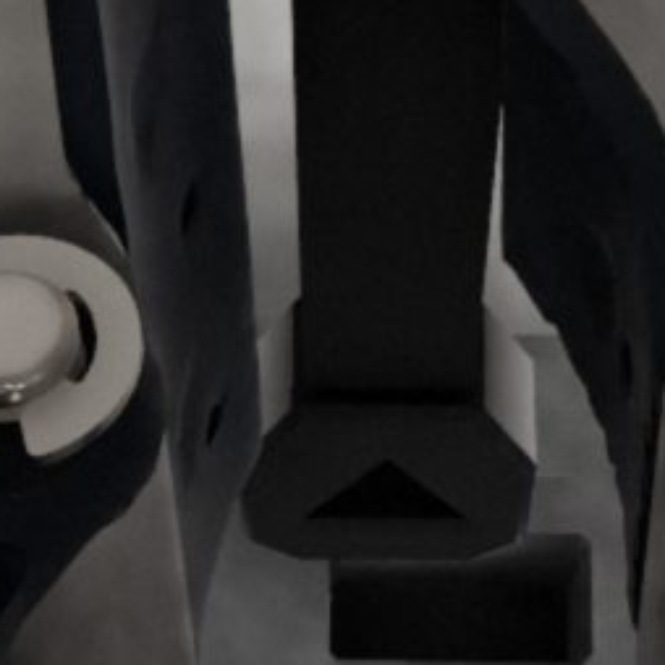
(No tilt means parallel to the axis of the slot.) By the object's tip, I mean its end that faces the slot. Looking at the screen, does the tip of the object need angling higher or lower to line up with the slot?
Higher

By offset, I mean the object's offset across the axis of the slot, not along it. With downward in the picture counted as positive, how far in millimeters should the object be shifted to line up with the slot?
+3.3 mm

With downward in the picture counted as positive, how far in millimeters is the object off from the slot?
-3.3 mm

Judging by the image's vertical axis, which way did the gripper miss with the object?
Up

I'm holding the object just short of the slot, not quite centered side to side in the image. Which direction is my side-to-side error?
Leftward.
